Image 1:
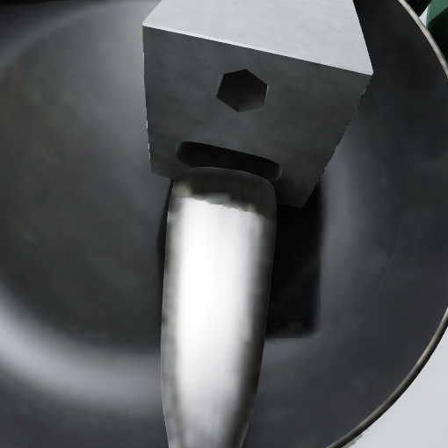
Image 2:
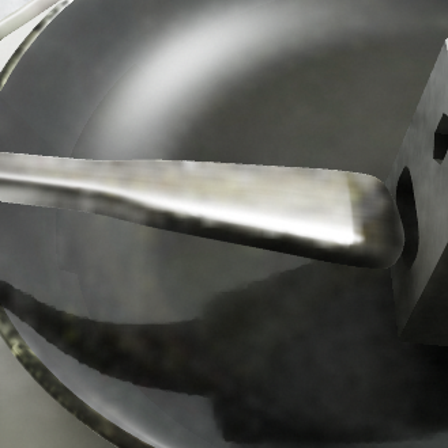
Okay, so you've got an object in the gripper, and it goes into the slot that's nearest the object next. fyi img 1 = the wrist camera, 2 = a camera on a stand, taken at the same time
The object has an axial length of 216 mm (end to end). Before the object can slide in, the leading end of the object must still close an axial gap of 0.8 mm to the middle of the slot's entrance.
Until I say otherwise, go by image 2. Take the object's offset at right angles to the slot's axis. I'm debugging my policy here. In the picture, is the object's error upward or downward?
Downward

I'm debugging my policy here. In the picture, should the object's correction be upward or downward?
Upward
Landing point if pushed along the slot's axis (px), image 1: x=226, y=169
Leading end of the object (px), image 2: x=399, y=223
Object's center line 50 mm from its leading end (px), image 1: x=207, y=398
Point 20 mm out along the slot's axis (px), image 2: x=312, y=203
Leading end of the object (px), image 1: x=226, y=172
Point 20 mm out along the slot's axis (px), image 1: x=207, y=240
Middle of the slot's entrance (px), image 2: x=406, y=216

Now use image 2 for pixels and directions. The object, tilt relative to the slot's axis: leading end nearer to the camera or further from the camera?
Further

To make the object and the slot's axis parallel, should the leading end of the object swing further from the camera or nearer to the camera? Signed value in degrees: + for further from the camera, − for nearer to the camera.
-9.4
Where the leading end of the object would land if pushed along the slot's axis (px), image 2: x=403, y=224
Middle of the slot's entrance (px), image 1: x=227, y=163

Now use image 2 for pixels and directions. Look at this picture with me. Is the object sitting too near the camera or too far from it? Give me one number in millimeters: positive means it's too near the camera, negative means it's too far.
-1.6 mm

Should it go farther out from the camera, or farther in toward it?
Farther in toward the camera, 1.6 mm.
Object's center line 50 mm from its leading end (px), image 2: x=155, y=195

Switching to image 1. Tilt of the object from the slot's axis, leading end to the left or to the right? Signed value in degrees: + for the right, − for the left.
-7.0

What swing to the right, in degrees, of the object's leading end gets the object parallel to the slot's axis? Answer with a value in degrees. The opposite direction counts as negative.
7.0
